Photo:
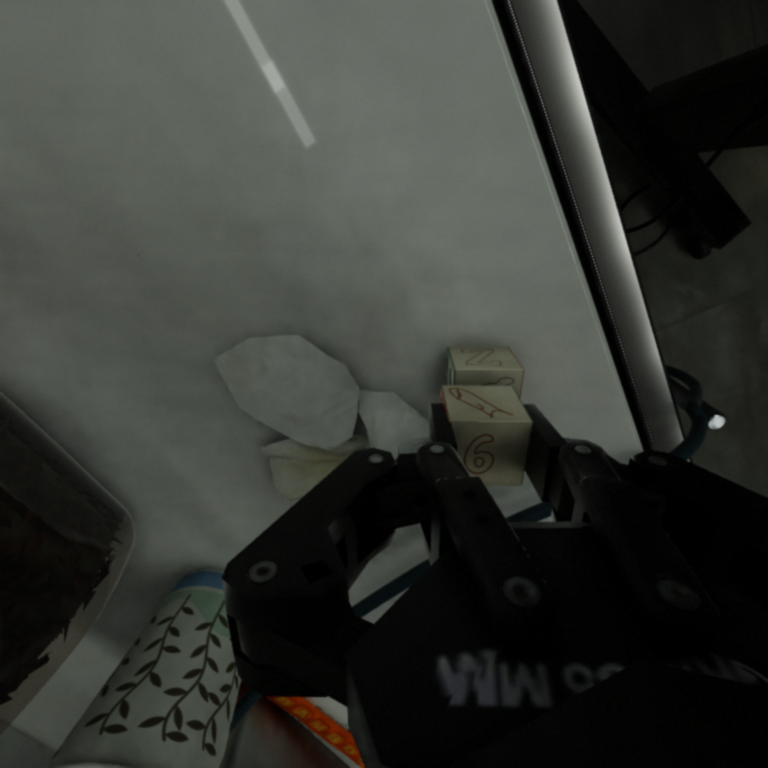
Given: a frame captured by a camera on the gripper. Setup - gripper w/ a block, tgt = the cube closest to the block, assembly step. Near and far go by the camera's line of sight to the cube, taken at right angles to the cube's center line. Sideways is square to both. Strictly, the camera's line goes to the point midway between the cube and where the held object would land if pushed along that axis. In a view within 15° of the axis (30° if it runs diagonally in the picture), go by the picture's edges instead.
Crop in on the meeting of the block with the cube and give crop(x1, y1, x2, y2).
crop(390, 330, 580, 520)
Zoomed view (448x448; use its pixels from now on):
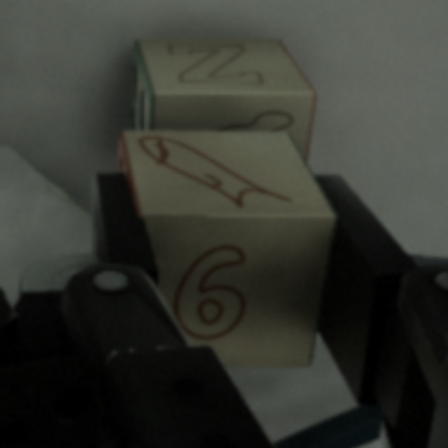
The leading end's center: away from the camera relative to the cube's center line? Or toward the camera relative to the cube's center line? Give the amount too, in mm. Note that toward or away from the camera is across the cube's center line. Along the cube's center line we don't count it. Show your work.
Leading end at (197, 200), cube at (227, 164)
Gap along the axis ≈ 7.0 mm
Pushed straight on, it lands at (191, 182)
Its miss has a component of 5.8 px away from the camera
Scale that way ≈ 4.5 px/mm
Offset = 5.8 / 4.5 = 1.3 mm
Answer: away, 1.3 mm
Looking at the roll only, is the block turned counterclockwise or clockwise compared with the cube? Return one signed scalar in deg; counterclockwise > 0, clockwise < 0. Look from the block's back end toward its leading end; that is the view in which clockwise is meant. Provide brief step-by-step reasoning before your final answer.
Across its leading end, its midline runs from (115, 200) to (279, 201)
Matched to the cube, that would run from (115, 200) to (279, 200)
So it's rolled about 0°
Answer: 0
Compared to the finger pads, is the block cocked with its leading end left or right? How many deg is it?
0°
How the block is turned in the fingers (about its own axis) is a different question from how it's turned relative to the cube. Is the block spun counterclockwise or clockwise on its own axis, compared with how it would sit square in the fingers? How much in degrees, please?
0°
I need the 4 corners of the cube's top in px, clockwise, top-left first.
(151, 92), (318, 92), (298, 230), (142, 230)
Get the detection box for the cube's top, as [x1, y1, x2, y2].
[142, 92, 318, 230]
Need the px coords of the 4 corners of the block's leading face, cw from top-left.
(119, 129), (289, 130), (269, 267), (111, 265)
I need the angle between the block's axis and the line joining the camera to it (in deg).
32°
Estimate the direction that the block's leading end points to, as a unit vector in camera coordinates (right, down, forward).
[0.03, -0.44, 0.90]
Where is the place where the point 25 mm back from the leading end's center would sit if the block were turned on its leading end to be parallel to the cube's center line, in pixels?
(222, 277)
